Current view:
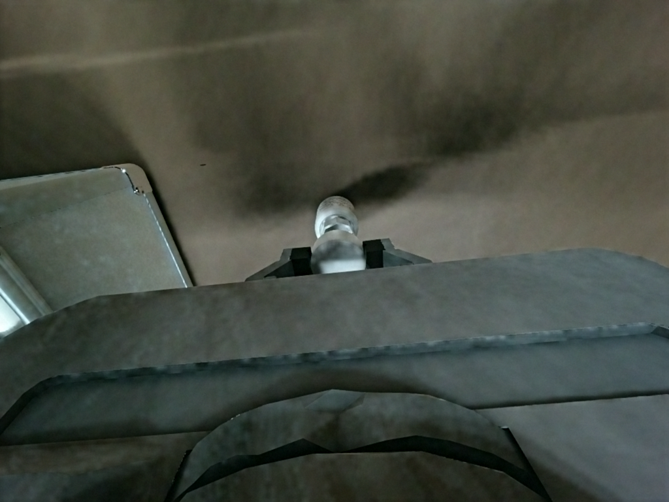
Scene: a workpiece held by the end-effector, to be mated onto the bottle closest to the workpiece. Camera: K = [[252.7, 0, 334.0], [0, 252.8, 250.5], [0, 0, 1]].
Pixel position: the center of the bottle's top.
(337, 238)
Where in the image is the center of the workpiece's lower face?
(337, 253)
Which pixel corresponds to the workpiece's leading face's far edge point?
(338, 275)
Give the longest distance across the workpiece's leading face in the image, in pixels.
51
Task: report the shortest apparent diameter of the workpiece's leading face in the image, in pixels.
45
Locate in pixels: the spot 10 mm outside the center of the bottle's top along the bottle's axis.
(337, 244)
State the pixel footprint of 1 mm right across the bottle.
1.5
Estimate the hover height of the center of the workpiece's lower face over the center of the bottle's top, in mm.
29.8
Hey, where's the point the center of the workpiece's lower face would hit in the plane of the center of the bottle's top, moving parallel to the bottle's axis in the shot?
(337, 233)
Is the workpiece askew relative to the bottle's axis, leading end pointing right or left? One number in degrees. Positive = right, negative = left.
1
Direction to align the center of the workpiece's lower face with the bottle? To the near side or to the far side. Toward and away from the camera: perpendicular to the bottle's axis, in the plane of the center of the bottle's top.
Far side
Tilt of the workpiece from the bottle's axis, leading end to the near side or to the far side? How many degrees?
1° to the far side
